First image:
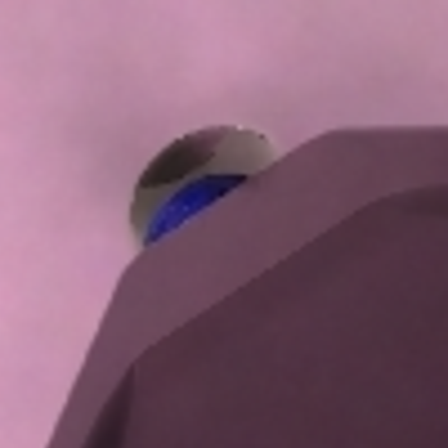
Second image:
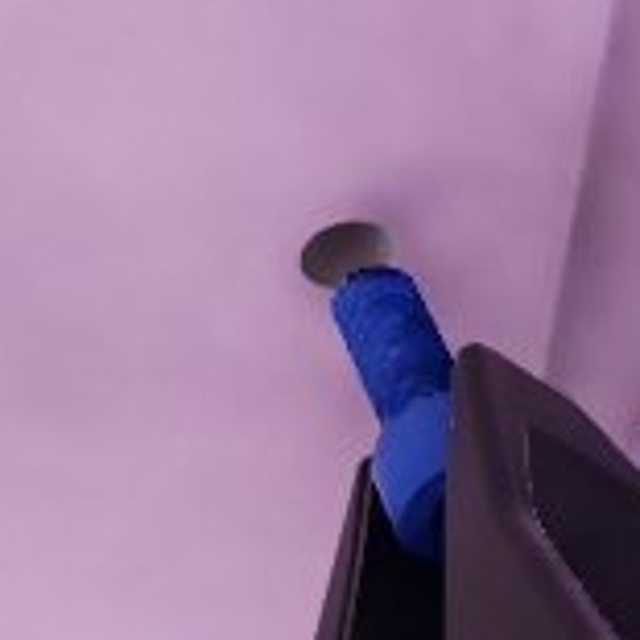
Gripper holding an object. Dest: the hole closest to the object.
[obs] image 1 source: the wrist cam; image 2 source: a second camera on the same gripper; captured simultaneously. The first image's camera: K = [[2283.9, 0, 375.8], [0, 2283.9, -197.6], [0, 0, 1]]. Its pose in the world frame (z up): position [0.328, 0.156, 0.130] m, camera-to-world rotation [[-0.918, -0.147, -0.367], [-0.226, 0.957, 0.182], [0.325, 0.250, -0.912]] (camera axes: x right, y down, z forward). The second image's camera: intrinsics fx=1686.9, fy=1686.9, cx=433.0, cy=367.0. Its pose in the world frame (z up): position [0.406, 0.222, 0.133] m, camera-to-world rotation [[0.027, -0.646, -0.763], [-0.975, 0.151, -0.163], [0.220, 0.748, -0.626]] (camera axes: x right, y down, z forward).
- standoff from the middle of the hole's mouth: 0.0073 m
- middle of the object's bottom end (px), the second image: (372, 296)
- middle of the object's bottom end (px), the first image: (221, 248)
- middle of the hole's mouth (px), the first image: (215, 209)
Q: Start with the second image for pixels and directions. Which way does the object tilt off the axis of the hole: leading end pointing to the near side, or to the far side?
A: far side
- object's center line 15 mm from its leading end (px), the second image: (422, 403)
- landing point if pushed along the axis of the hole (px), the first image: (185, 190)
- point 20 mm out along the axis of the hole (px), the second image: (390, 414)
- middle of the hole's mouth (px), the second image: (348, 257)
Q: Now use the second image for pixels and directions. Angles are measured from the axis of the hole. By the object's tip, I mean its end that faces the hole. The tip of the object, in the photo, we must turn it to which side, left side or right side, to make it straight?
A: right
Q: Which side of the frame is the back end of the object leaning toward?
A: Right
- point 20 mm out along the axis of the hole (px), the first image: (330, 390)
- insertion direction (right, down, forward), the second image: [-0.22, -0.75, 0.63]
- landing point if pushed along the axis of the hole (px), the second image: (357, 241)
